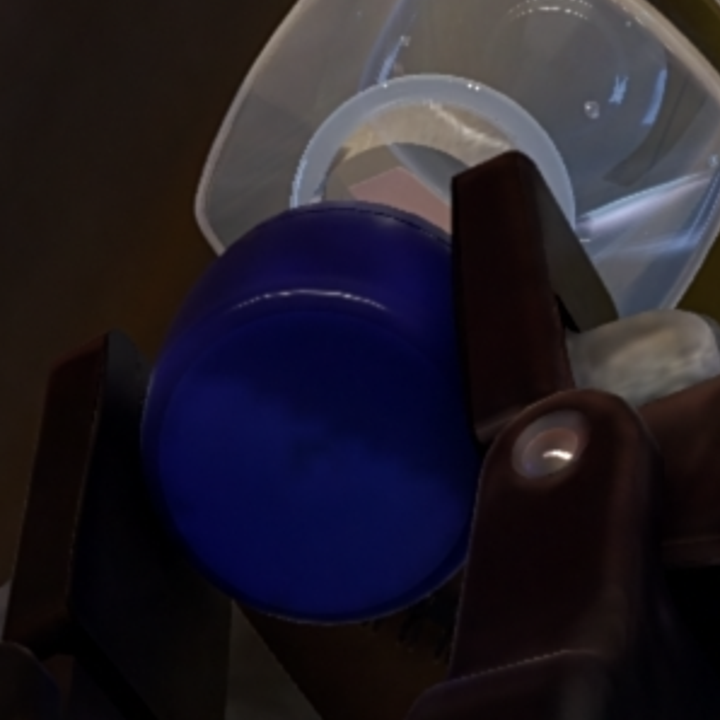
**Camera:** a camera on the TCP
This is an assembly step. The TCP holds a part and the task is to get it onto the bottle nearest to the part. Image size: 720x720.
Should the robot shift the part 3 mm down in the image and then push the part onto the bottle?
Not yet. That move goes the wrong way. Swing the part's rear end 4° left and 7° up in the image, pivoting on its leading end. Move the part 3 mm up in the image. Then slide it straight on.
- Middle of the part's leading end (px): (352, 357)
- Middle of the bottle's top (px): (404, 251)
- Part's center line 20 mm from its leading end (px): (320, 452)
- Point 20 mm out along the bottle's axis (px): (370, 292)
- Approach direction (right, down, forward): [0.15, -0.03, 0.99]
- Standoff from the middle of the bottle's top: 34 mm
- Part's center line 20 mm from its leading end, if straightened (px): (304, 421)
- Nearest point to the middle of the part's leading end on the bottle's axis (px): (342, 326)
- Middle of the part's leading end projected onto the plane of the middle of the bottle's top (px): (413, 277)
